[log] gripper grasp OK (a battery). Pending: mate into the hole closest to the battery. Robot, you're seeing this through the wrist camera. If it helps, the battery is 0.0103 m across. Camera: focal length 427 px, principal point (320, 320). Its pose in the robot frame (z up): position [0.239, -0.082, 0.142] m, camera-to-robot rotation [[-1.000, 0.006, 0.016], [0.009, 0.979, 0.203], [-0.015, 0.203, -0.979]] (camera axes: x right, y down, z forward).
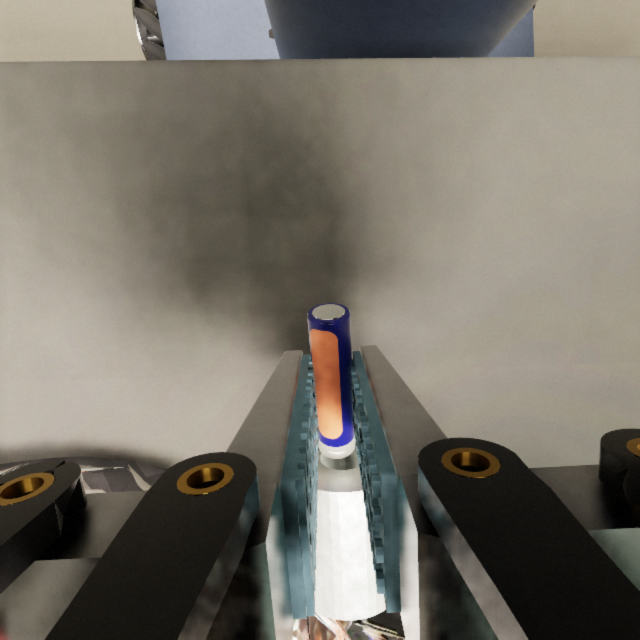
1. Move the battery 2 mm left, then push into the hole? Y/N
No. That move goes the wrong way. Swing the battery's rear end 16° away from the camera, pivoting on its leading end. Move the battery 2 mm right. Then guide it straight in.

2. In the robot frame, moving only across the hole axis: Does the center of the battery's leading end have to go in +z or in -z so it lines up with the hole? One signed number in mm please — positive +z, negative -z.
-1

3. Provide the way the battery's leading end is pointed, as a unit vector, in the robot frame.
[-0.05, 0.96, -0.28]

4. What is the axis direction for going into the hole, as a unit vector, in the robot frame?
[-0.04, 1.00, 0.00]

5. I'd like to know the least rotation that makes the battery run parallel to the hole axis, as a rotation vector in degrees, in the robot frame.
[16, 1, -1]

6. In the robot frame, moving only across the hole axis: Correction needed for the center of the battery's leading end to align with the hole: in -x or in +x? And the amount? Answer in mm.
2 mm -x
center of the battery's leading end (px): (337, 449)
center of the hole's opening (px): (343, 457)
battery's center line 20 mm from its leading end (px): (333, 393)
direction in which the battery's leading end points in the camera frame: [0.07, 0.88, 0.47]
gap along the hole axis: 3 mm
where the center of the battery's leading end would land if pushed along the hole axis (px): (337, 458)
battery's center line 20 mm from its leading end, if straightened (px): (334, 383)
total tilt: 16°
